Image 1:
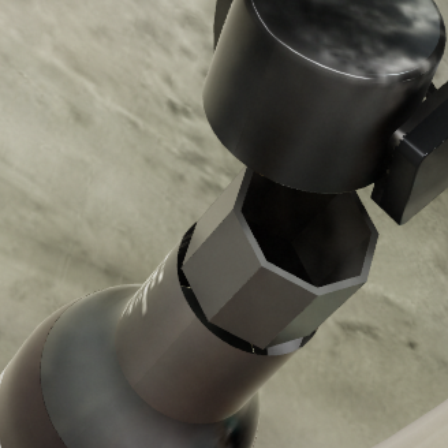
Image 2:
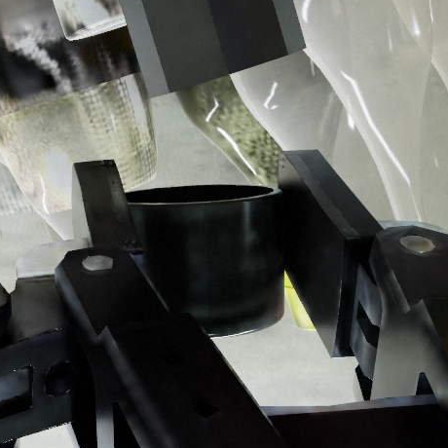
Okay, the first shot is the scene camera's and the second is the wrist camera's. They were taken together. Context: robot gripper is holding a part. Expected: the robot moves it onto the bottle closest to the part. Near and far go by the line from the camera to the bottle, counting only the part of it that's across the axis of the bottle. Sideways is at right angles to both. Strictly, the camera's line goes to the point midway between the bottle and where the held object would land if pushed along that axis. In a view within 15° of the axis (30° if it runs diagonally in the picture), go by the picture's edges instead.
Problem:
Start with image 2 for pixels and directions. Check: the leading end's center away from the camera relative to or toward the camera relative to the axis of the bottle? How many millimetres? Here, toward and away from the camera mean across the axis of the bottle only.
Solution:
away, 3.2 mm

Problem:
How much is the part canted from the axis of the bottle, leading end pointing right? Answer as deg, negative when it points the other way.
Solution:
14

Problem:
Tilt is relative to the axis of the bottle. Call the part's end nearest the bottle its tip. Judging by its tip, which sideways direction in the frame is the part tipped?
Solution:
Right

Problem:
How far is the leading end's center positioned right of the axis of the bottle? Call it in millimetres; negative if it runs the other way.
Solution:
-12.1

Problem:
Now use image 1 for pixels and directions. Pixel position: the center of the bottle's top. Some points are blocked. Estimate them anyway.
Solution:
(307,221)

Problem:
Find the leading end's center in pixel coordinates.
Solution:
(300,118)

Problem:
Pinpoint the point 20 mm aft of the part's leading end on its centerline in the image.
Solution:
(340,25)

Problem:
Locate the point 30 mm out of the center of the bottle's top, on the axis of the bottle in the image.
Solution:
(398,127)

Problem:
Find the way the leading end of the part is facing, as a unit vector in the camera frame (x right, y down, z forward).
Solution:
[-0.30, 0.62, 0.73]

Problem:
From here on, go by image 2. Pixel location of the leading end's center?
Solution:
(191,192)

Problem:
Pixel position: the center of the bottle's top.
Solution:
(226,73)

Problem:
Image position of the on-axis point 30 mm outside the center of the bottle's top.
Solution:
(273,232)

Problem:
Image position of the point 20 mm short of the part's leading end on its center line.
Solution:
(196,297)

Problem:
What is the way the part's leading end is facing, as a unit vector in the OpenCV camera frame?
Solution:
[-0.07, -0.99, -0.13]

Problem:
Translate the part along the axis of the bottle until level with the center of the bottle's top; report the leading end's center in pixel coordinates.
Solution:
(161,94)

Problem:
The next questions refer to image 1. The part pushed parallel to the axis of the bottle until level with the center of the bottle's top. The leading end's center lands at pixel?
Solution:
(247,179)
